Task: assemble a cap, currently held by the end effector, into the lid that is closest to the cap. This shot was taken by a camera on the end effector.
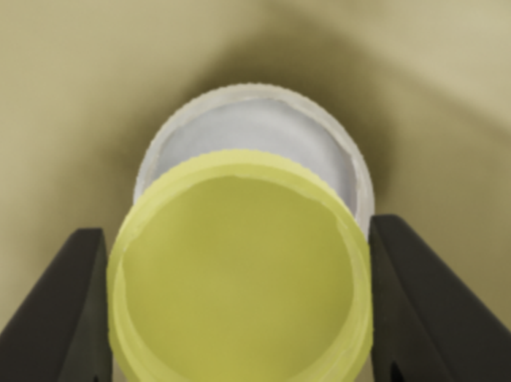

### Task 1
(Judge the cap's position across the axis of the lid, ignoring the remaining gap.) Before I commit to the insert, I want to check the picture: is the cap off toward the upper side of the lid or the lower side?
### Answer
It's off toward the upper side in the picture.
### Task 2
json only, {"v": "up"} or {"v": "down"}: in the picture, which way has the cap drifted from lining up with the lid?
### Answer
{"v": "up"}
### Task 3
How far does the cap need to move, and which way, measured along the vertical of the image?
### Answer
4.3 mm toward the bottom
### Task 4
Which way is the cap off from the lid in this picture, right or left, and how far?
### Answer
Left, 4.1 mm
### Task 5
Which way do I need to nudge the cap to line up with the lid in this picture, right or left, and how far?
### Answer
Right, 4.1 mm
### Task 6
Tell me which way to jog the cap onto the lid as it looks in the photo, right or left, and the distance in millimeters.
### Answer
Right, 4.1 millimeters
